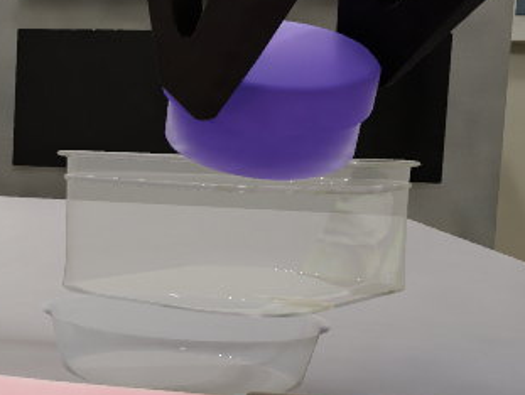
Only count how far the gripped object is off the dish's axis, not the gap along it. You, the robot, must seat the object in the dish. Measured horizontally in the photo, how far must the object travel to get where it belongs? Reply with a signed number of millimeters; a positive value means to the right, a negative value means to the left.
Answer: -13 mm
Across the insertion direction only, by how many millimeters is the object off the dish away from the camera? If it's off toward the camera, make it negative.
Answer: -3 mm
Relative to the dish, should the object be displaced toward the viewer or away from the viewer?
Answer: Away from the viewer
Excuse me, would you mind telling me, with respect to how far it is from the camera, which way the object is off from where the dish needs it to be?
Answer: Too near the camera
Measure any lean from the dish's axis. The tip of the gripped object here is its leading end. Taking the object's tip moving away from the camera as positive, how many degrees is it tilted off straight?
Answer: 25°
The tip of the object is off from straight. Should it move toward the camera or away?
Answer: toward
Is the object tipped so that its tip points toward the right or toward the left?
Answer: Its tip points toward the left.
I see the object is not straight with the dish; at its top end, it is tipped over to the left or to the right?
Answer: It is tipped to the right.
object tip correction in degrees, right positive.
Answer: 5
